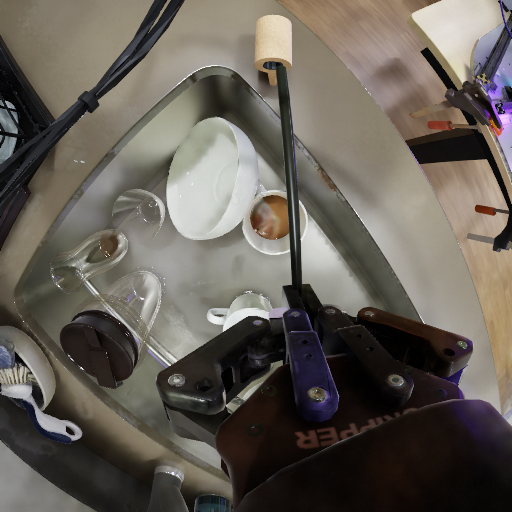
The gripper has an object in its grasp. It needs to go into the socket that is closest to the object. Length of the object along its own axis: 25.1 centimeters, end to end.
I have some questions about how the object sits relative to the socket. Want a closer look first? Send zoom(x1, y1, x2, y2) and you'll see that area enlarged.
zoom(230, 10, 330, 110)
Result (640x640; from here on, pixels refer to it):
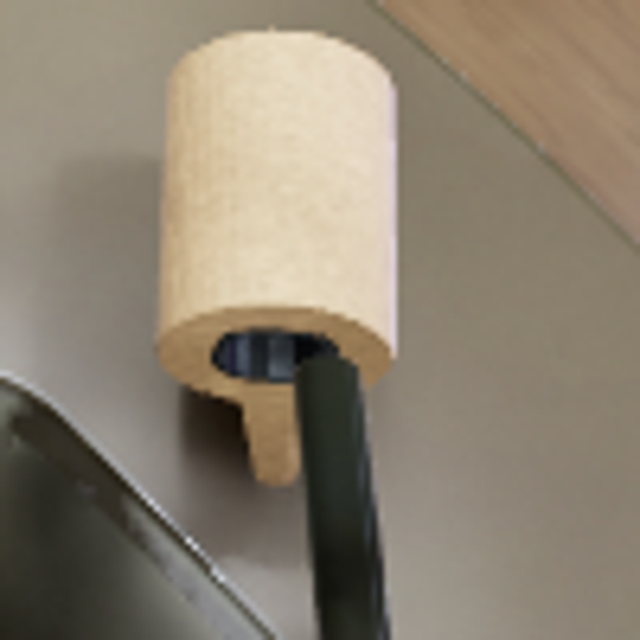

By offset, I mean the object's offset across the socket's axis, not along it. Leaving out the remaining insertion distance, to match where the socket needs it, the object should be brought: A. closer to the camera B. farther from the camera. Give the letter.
B

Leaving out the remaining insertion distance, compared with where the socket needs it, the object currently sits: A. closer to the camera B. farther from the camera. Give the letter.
A

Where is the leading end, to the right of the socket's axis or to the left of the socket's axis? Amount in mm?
right, 5.9 mm

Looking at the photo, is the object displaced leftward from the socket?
No

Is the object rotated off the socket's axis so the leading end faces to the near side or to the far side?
far side

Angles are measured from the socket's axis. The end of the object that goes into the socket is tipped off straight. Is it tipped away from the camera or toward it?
away
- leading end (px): [325, 371]
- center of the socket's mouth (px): [275, 356]
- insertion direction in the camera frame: [0.03, -0.97, -0.23]
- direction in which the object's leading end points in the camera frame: [-0.04, -1.00, 0.00]
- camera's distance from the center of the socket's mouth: 22.3 cm
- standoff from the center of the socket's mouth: 7.0 mm
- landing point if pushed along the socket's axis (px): [325, 322]
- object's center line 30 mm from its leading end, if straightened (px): [321, 600]
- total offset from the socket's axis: 11.4 mm
